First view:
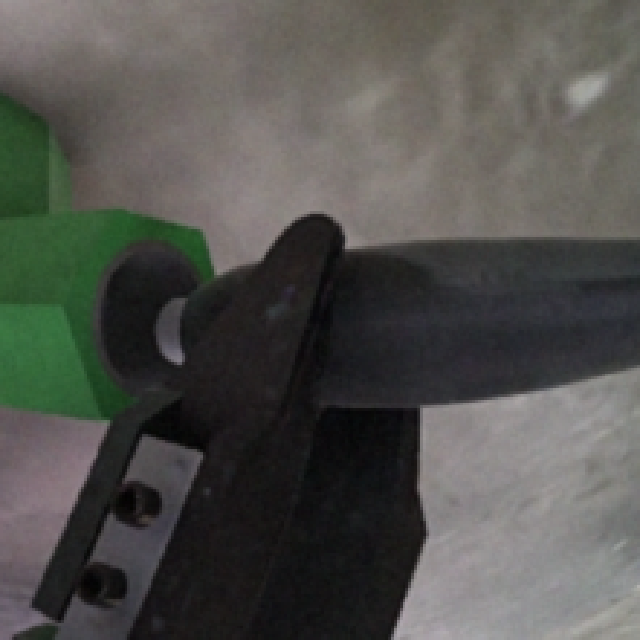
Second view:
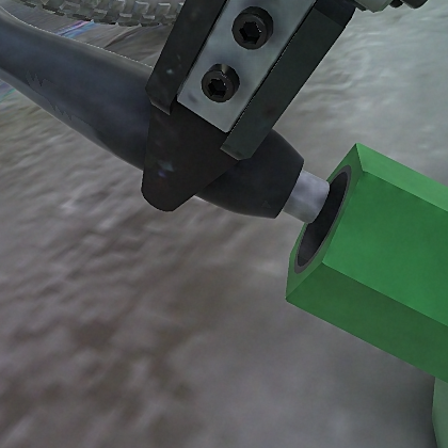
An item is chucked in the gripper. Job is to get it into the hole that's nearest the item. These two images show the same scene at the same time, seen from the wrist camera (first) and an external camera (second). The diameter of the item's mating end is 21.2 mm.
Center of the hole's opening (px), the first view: (155, 320)
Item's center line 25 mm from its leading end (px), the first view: (307, 329)
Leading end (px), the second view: (319, 203)
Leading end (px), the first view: (177, 331)
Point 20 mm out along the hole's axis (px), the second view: (238, 176)

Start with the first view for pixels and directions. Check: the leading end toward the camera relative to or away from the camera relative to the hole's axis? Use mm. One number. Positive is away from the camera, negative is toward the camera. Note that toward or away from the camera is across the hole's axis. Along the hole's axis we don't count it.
4
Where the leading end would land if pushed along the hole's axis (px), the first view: (171, 331)
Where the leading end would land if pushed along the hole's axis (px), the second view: (324, 206)
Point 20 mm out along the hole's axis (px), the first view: (255, 319)
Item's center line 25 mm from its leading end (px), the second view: (218, 153)
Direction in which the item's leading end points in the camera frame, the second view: [0.90, 0.44, -0.03]
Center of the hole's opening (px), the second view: (321, 218)

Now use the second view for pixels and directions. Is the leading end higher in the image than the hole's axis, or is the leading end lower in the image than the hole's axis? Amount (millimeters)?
3 mm higher

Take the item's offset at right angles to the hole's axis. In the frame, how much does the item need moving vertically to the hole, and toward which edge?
3 mm, toward the bottom edge
